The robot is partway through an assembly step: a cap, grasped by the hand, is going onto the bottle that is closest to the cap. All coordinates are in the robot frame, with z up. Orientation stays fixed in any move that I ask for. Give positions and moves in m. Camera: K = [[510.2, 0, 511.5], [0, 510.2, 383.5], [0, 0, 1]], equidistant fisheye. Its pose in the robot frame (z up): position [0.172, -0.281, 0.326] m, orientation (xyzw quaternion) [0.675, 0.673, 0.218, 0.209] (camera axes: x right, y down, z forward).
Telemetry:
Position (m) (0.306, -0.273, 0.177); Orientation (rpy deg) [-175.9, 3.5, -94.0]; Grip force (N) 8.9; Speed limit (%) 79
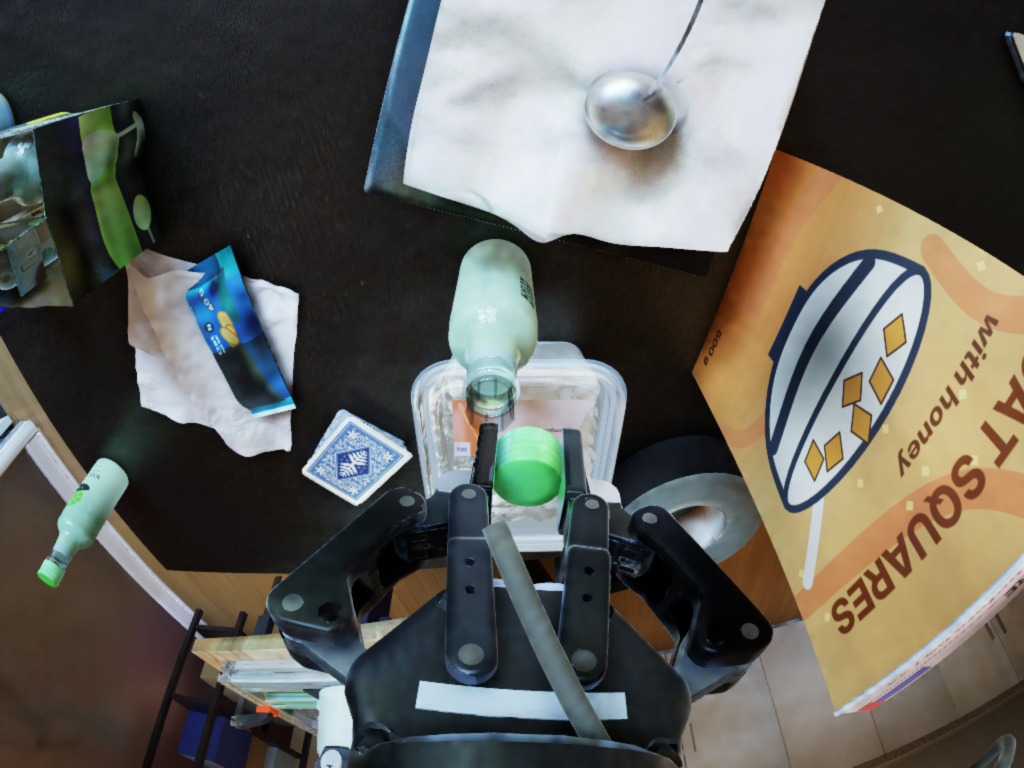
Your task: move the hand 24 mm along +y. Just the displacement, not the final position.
(0.000, 0.024, 0.000)
